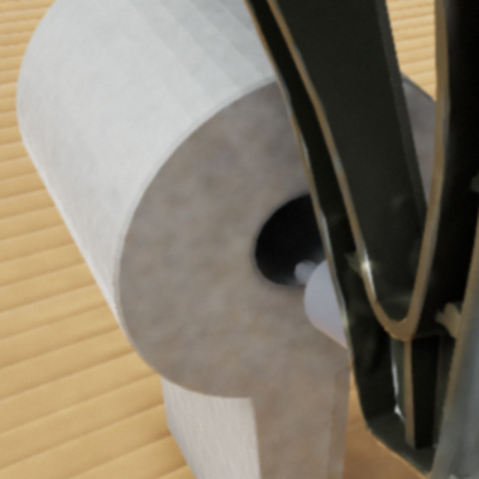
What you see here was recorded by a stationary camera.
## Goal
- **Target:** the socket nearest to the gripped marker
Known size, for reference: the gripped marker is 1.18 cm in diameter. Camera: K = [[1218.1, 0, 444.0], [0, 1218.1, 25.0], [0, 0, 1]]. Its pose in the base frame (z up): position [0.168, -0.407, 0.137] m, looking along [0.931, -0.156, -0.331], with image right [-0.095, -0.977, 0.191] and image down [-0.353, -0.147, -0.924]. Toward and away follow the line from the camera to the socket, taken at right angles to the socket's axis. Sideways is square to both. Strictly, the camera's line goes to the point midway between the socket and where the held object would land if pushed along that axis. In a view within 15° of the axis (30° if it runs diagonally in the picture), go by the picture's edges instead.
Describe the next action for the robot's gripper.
Tilt the gripped marker's back end 11 deg to the left and 11 deg further from the camera, pivoting on its leading end. Shift the gripped marker 2.3 mm to the right and 2.6 mm nearer to the camera. Then push it straight in.
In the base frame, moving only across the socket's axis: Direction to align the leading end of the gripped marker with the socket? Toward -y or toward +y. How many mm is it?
-y, 0.1 mm
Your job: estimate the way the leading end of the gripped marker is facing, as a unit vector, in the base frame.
[0.86, 0.44, -0.26]
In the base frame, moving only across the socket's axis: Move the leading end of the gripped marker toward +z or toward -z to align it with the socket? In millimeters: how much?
+z, 3.5 mm
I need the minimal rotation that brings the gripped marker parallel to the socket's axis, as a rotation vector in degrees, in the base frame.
[7, -14, -1]
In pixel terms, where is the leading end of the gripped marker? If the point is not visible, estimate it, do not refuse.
(301, 268)
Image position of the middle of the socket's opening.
(304, 239)
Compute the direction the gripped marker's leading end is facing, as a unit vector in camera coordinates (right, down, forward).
[-0.56, -0.12, 0.82]
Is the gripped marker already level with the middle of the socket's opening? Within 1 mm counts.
Yes
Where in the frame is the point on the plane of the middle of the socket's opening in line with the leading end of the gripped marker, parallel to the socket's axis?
(298, 265)
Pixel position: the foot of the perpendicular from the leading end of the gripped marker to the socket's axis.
(306, 242)
